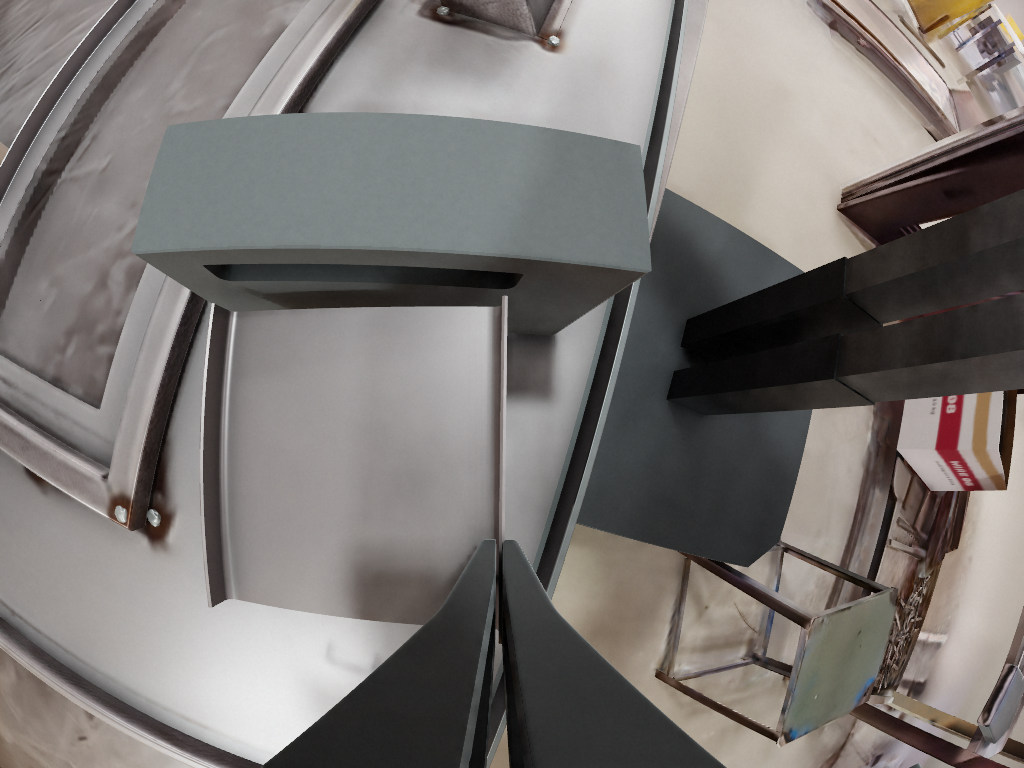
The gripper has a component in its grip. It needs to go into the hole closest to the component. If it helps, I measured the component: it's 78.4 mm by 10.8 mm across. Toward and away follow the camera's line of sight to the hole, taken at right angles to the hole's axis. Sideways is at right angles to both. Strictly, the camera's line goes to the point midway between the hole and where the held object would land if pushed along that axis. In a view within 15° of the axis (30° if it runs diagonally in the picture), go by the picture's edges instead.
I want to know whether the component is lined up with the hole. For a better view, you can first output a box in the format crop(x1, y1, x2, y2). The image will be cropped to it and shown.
crop(80, 140, 670, 730)
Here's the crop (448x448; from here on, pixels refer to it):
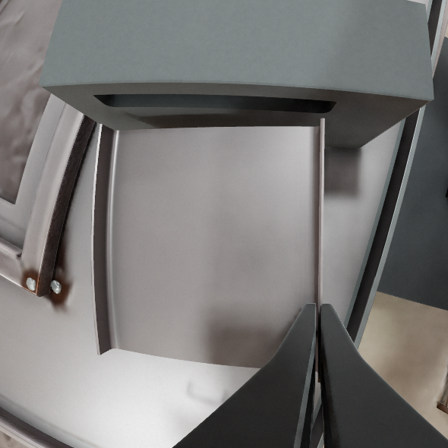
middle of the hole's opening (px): x=211, y=101
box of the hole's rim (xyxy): [92, 94, 337, 114]
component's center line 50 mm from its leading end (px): x=198, y=278
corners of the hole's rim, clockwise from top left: x=92, y=94, x=337, y=101, x=328, y=114, x=108, y=107
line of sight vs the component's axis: 74°
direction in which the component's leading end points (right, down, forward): [0.01, -0.99, 0.11]
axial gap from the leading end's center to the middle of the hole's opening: 7.6 mm
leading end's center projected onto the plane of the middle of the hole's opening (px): x=206, y=101
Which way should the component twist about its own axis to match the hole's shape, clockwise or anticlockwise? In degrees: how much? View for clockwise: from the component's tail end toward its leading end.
clockwise, 10°
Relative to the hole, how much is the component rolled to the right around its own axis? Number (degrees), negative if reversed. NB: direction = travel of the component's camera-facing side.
-10
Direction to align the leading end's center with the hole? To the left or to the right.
right
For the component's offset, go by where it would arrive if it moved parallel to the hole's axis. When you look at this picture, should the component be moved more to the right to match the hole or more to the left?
right
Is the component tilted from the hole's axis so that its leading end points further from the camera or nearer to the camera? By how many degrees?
further, 1°
